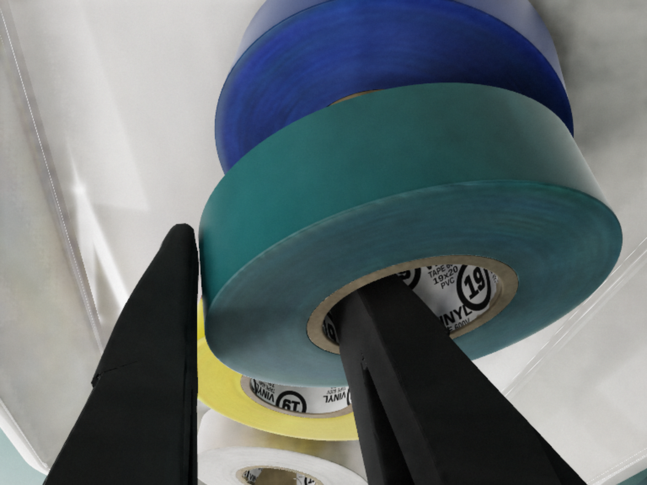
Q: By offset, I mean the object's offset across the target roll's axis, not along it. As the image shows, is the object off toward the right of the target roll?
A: Yes

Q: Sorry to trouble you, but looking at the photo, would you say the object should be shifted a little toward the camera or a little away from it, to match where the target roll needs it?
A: away

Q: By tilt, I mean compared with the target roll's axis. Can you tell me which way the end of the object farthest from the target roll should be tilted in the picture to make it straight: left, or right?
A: Left

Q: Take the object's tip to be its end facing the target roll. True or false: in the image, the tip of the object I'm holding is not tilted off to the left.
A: False

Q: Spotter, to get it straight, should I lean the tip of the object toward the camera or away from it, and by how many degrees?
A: Away from the camera, 8°

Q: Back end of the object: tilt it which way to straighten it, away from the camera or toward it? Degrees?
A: Toward the camera, 8°

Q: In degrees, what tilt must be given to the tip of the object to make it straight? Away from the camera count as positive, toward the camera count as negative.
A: +8°
